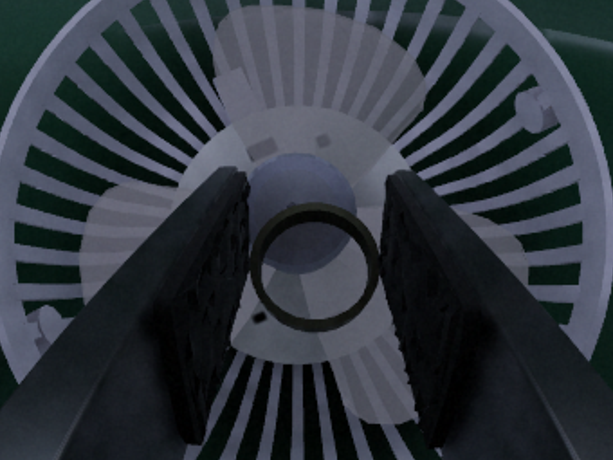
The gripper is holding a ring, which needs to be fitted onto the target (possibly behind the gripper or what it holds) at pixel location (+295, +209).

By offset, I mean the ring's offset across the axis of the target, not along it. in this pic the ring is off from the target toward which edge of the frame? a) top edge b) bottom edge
b
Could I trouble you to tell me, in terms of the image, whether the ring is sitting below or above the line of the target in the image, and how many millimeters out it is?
Below, 15 mm
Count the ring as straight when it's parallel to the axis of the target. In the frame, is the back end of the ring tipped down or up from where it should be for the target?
up
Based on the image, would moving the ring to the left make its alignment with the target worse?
No
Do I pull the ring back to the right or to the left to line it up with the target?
left
